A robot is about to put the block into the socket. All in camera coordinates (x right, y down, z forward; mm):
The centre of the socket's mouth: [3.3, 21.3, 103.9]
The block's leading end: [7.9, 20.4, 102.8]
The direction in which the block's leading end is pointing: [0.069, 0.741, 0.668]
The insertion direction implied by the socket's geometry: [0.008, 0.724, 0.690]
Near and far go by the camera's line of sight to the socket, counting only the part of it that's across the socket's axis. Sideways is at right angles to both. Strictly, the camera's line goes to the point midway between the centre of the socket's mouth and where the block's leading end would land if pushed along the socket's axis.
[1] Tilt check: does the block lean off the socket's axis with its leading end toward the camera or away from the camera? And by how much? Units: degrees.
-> Toward, 1°
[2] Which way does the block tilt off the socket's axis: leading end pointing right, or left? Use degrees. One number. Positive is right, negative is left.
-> 4
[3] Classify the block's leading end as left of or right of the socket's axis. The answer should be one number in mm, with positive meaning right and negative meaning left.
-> 5
